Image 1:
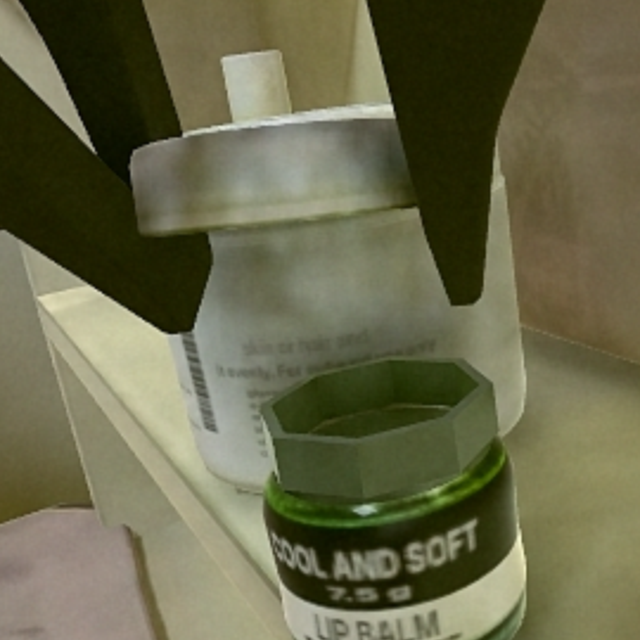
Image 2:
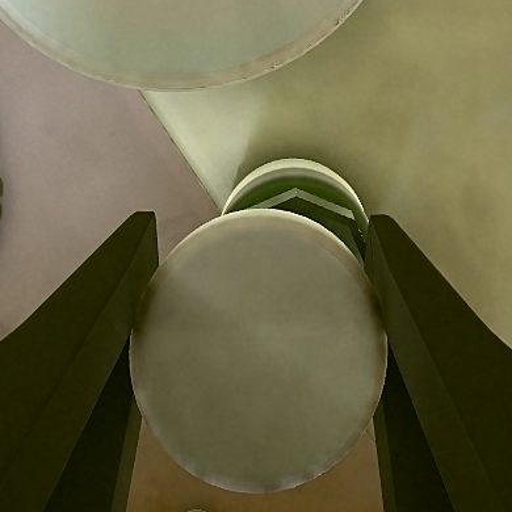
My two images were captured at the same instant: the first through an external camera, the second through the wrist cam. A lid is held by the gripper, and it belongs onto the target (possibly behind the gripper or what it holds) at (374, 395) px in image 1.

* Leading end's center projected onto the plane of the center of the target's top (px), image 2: (263, 278)
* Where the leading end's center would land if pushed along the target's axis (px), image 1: (328, 398)
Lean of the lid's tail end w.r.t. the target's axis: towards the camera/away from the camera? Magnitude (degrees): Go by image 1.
Away, 9°
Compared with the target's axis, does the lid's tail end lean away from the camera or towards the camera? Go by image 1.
Away
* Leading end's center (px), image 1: (296, 220)
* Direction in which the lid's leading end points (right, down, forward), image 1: [0.11, 0.98, 0.14]
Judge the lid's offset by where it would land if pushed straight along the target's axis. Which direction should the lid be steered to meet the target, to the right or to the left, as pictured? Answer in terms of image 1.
It should be steered to the right.
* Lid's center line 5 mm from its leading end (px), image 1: (290, 175)
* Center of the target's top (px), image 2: (296, 280)
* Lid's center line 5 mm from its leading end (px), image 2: (259, 343)
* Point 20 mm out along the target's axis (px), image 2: (300, 332)
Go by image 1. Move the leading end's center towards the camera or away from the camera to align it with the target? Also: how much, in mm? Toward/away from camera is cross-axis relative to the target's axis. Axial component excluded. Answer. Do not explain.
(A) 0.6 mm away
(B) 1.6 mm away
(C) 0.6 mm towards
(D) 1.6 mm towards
D
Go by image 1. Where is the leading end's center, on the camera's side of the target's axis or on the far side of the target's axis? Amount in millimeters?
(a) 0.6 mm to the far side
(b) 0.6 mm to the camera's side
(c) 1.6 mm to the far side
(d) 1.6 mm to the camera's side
c
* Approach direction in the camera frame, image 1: [0.11, 0.95, 0.30]
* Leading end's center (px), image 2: (260, 333)
